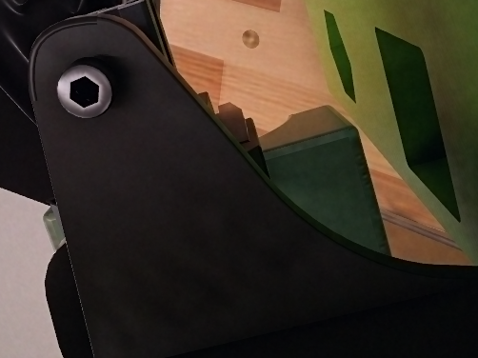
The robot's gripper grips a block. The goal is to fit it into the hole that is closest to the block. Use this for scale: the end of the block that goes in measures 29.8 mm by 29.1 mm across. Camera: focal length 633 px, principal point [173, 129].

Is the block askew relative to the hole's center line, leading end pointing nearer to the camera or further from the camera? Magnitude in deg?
0°

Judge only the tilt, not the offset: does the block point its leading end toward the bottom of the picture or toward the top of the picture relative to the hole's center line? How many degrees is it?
0°

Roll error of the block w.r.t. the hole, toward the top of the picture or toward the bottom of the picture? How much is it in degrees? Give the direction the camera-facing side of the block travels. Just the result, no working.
5° up

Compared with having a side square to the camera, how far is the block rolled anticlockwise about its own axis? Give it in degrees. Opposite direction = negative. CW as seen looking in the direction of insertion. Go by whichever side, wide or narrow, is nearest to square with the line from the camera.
-18
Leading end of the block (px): [363, 181]
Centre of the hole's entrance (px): [413, 116]
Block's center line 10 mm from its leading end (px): [314, 194]
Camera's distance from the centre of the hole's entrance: 13.8 cm
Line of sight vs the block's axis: 83°
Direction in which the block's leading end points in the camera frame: [0.95, -0.28, -0.14]
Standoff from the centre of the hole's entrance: 14 mm
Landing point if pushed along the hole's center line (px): [430, 162]
